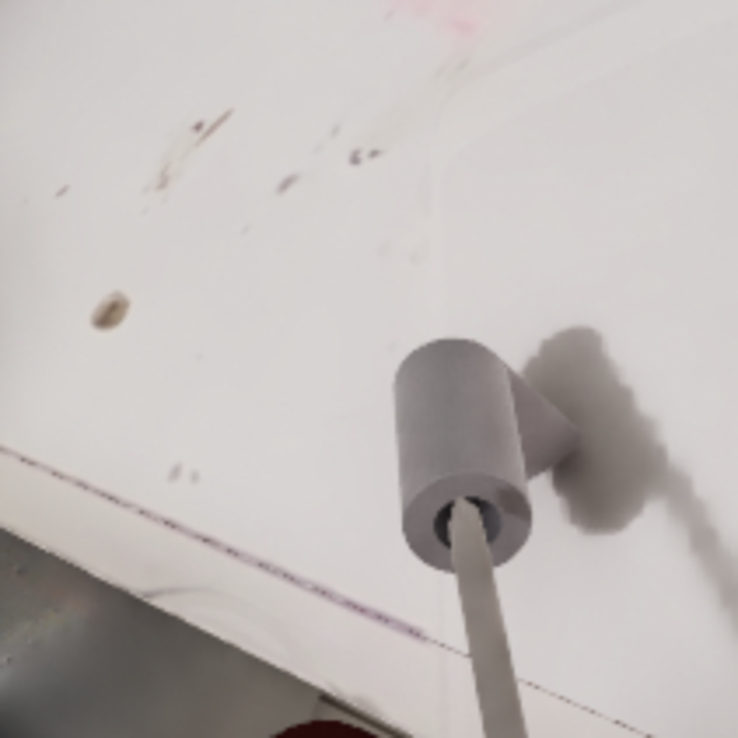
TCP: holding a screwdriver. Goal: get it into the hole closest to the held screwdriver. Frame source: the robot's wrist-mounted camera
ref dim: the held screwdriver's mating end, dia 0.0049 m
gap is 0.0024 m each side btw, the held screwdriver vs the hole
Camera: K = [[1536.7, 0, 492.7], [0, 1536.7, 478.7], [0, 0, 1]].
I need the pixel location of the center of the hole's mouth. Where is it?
(467, 524)
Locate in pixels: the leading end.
(459, 498)
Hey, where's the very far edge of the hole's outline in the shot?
(471, 551)
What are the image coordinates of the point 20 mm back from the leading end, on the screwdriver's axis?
(480, 602)
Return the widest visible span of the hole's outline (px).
69
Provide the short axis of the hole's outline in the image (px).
54
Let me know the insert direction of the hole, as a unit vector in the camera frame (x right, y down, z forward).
[-0.09, -0.59, 0.80]
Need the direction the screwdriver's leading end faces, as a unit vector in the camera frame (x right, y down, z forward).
[-0.14, -0.63, 0.76]
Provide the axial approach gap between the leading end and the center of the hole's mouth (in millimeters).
5.8
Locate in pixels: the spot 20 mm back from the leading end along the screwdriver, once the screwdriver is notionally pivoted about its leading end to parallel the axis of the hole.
(471, 596)
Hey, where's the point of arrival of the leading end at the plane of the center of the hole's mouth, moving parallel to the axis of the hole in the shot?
(456, 473)
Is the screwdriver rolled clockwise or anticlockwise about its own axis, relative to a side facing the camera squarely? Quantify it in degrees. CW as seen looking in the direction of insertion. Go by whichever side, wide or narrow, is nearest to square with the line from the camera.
Unclear from this view: somewhere between 45 degrees clockwise and 15 degrees clockwise. A closer look or another angle would help.
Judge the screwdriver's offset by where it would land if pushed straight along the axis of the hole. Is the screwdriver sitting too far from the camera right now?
No
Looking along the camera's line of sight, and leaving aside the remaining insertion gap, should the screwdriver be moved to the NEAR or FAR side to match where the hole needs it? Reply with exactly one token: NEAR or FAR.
FAR
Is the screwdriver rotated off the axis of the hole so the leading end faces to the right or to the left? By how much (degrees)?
3 degrees left
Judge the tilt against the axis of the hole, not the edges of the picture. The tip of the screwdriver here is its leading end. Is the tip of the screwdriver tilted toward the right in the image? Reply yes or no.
no
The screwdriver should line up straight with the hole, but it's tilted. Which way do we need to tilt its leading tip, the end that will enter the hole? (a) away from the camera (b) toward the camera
a
